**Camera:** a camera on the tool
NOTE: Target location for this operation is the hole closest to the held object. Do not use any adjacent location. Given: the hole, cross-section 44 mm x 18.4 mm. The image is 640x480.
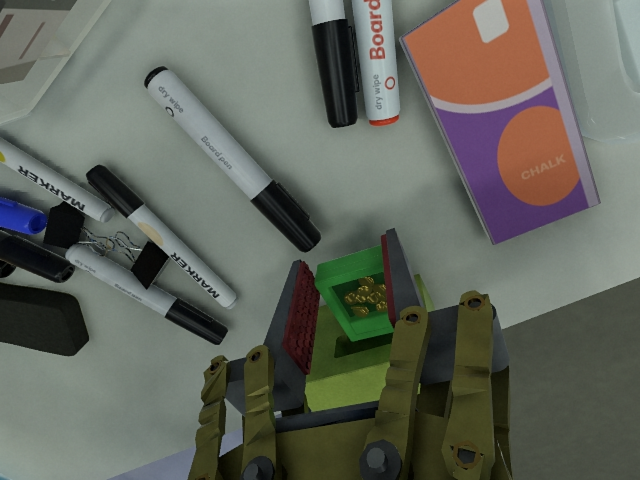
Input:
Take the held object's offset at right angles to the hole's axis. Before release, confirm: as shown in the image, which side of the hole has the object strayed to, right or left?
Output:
Right
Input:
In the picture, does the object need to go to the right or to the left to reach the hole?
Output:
It needs to go to the left.
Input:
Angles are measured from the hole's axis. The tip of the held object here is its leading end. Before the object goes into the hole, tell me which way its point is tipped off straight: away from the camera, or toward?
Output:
Away
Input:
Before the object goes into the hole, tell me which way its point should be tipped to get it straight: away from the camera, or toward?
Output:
Toward
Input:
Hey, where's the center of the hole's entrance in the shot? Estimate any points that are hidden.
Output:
[366, 338]
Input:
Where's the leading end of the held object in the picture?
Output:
[383, 324]
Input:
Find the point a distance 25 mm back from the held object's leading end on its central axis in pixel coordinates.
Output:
[369, 297]
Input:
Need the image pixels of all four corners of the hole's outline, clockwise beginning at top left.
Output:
[336, 337], [399, 318], [401, 340], [333, 358]
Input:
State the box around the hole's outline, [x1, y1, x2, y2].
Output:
[333, 318, 401, 358]
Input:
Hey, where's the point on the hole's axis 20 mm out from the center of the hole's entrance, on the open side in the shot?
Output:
[352, 315]
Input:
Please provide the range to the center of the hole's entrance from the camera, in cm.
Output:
22.3 cm
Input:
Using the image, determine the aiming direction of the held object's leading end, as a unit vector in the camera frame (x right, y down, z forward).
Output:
[0.43, 0.74, 0.52]
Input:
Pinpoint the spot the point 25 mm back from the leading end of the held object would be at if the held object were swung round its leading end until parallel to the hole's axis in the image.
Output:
[366, 294]
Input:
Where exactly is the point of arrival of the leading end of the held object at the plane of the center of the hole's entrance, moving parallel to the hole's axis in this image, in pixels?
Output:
[385, 327]
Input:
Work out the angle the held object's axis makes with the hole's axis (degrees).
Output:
9
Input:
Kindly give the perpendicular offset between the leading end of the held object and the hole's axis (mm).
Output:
13.5
